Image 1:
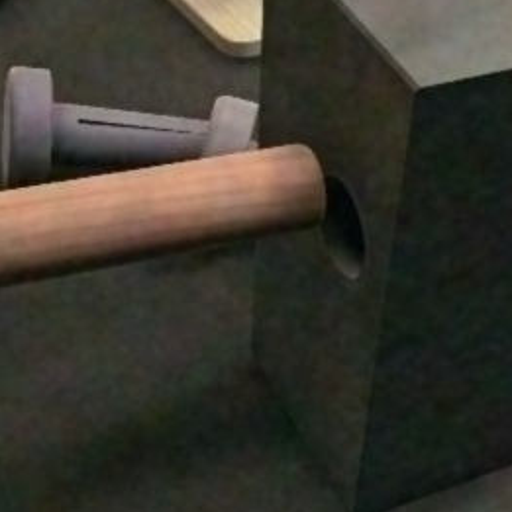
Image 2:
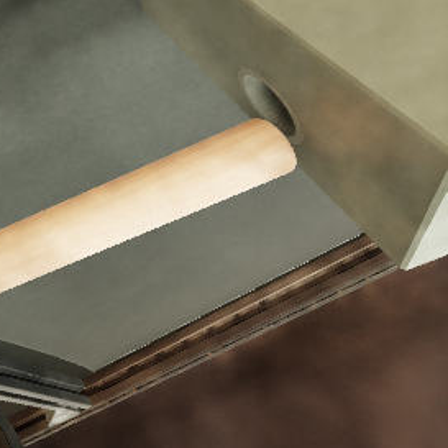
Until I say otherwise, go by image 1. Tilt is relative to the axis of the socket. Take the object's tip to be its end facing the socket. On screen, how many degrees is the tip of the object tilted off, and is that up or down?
3°, down
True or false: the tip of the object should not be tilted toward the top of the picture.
False
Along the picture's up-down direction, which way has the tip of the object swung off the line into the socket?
Downward
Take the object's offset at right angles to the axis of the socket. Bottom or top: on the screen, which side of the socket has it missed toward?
top
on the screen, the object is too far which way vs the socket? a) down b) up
b
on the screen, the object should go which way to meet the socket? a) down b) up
a
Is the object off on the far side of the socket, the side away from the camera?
No
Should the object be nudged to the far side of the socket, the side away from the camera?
Yes
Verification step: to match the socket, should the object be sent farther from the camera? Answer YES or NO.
YES
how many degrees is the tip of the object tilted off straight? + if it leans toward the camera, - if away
+3°
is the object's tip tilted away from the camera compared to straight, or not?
no
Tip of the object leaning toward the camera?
Yes
